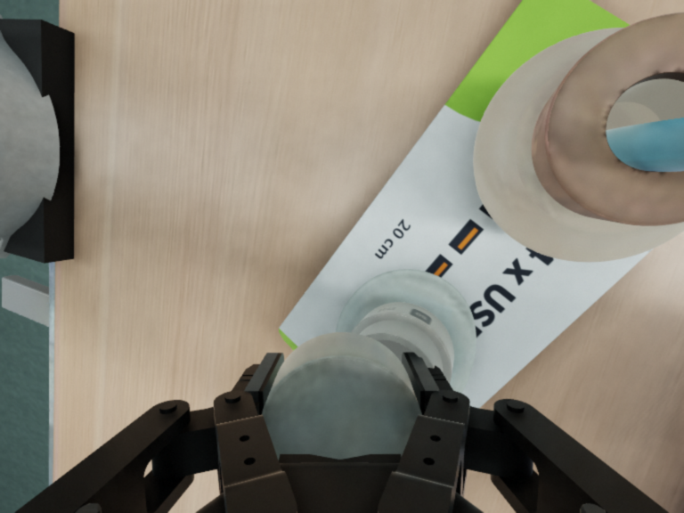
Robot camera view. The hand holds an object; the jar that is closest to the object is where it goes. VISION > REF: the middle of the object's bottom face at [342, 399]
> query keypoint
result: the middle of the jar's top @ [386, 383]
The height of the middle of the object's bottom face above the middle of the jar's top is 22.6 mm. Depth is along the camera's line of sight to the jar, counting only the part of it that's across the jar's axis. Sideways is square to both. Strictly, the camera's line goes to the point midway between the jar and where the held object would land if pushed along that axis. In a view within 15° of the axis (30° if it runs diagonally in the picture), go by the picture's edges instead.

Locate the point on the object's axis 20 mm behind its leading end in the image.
[341, 430]
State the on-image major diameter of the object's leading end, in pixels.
140 px
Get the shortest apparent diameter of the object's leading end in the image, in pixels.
131 px
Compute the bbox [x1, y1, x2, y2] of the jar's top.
[337, 333, 438, 431]
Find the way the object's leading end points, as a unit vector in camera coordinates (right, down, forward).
[0.01, -0.14, 0.99]
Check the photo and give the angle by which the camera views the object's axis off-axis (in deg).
28.3°
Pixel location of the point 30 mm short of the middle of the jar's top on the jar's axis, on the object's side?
[366, 421]
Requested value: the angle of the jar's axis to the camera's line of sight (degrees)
29.4°
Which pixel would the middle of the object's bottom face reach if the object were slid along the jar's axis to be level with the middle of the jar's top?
[359, 373]
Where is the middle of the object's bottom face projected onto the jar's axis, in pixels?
[372, 410]
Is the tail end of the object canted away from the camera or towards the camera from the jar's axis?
Towards
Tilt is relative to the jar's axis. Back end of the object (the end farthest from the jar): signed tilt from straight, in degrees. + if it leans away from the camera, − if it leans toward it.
-9.6°
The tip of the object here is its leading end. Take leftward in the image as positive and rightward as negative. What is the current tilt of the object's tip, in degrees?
16.3°
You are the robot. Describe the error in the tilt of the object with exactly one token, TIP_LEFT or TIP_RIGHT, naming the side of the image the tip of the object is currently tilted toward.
TIP_LEFT
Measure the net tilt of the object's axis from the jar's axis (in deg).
18.8°
